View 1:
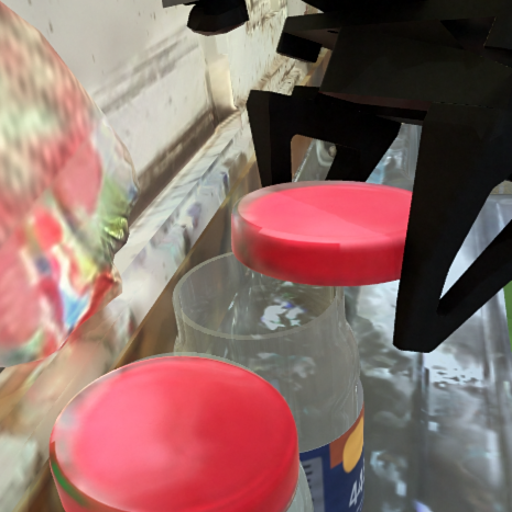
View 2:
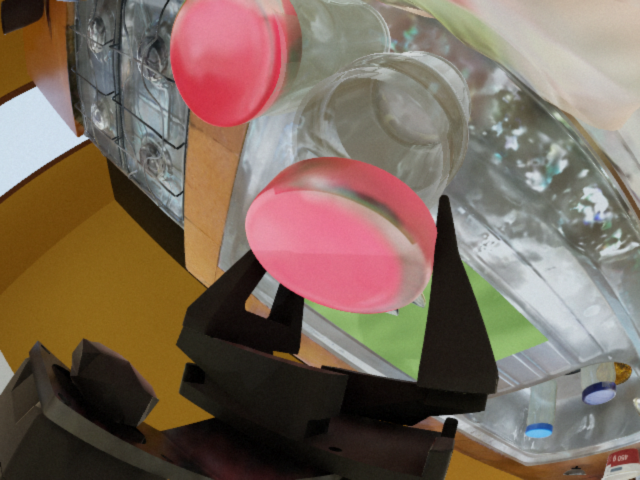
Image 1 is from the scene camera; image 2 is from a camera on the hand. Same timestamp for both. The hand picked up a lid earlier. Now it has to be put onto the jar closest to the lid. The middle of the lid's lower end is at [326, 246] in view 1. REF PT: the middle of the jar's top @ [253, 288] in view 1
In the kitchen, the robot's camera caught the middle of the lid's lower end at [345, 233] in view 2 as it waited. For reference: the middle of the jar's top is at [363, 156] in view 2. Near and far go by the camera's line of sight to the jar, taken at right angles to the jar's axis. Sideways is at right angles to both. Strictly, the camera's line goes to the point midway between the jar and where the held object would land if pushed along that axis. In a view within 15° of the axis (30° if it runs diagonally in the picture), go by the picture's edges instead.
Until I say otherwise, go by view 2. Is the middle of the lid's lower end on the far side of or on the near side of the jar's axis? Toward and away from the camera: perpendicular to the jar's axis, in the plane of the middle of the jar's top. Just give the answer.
Far side

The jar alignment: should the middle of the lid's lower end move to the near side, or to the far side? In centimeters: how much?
2.42 cm to the near side

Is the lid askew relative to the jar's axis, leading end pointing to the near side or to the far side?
Near side

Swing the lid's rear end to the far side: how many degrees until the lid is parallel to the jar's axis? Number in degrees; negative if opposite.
-3

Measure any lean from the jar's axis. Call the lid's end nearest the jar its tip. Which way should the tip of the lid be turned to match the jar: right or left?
Right
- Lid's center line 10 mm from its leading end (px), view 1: [327, 220]
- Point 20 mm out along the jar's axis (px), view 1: [248, 243]
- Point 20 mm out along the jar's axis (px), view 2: [340, 178]
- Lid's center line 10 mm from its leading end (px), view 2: [336, 251]
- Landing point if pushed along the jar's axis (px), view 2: [357, 216]
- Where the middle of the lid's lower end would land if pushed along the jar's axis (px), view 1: [327, 275]
